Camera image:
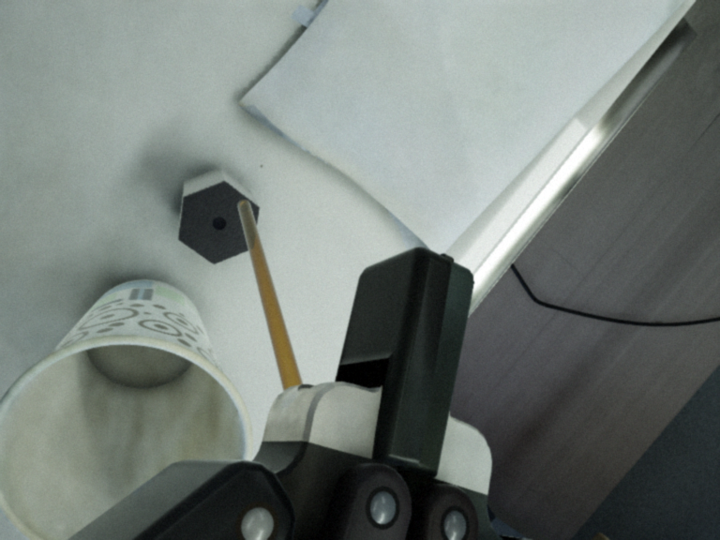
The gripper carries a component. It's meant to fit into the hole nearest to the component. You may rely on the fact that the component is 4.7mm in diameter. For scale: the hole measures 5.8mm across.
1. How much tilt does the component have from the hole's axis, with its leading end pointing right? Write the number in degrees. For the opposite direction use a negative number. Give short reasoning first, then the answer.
Leading end at (243, 204)
50 mm back along its center line: (260, 265)
If it were straight, that would be at (256, 233)
The difference has a component of 2.8 px right
At about 3.29 px/mm, that's 2.8 / 3.29 = 0.9 mm
Its back end leans asin(0.9 / 50) = 1° that way, so its leading end points left
Answer: -1

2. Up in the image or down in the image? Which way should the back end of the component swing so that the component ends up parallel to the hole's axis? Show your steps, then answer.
Leading end at (243, 204)
50 mm back along its center line: (260, 265)
If it were straight, that would be at (256, 233)
The difference has a component of 32.3 px down in the image
At about 3.16 px/mm, that's 32.3 / 3.16 = 10.2 mm
Its back end leans asin(10.2 / 50) = 12° that way, so its leading end points up in the image
Answer: up

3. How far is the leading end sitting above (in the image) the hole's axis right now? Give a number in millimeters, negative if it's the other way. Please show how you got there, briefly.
Leading end at (243, 204), hole at (219, 223)
Gap along the axis ≈ 39.3 mm
Pushed straight in, it lands at (236, 188)
Its miss has a component of 34.1 px up in the image
Scale that way ≈ 2.27 px/mm
Offset = 34.1 / 2.27 = 15.0 mm
Answer: 15.0

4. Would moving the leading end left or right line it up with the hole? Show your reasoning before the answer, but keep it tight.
Leading end at (243, 204), hole at (219, 223)
Gap along the axis ≈ 39.3 mm
Pushed straight in, it lands at (236, 188)
Its miss has a component of 19.6 px right
Scale that way ≈ 2.34 px/mm
Offset = 19.6 / 2.34 = 8.4 mm
Answer: left
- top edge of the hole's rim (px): (218, 216)
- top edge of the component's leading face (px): (243, 198)
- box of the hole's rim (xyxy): [212, 217, 226, 230]
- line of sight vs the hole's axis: 12°
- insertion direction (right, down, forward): [-0.24, -0.27, 0.93]
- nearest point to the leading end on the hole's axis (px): (223, 244)
